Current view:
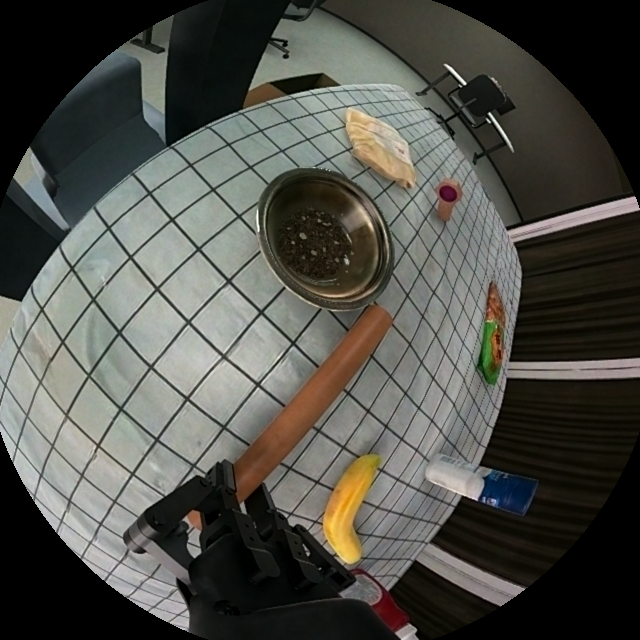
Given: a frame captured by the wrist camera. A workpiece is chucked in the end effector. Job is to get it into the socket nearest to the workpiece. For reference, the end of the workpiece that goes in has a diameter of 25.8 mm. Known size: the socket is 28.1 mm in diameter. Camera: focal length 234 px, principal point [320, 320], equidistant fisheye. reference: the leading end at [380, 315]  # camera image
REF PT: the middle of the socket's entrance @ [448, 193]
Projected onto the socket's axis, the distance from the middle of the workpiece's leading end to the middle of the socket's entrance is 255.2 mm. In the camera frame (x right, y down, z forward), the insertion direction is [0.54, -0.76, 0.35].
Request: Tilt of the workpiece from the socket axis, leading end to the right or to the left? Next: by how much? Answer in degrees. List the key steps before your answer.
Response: Leading end at [380, 315]
50 mm back along its center line: [347, 358]
If it were straight, that would be at [352, 362]
The difference has a component of 6.8 px to the left
At about 1.25 px/mm, that's 6.8 / 1.25 = 5.4 mm
Its rear end leans asin(5.4 / 50) = 6° that way, so its leading end points to the right
Final answer: 6 degrees right
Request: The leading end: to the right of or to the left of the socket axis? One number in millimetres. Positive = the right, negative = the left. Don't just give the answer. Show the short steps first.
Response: Leading end at [380, 315], socket at [448, 193]
Gap along the axis ≈ 255.2 mm
Pushed straight in, it lands at [443, 192]
Its miss has a component of 4.7 px to the left
Scale that way ≈ 0.64 px/mm
Offset = 4.7 / 0.64 = 7.3 mm
Final answer: -7.3
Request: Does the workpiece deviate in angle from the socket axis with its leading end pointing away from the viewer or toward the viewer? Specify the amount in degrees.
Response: 0 degrees
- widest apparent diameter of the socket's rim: 18 px
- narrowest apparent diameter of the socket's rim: 15 px
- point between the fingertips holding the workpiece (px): [238, 483]
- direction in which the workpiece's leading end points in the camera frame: [0.63, -0.70, 0.33]
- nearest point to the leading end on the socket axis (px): [388, 318]
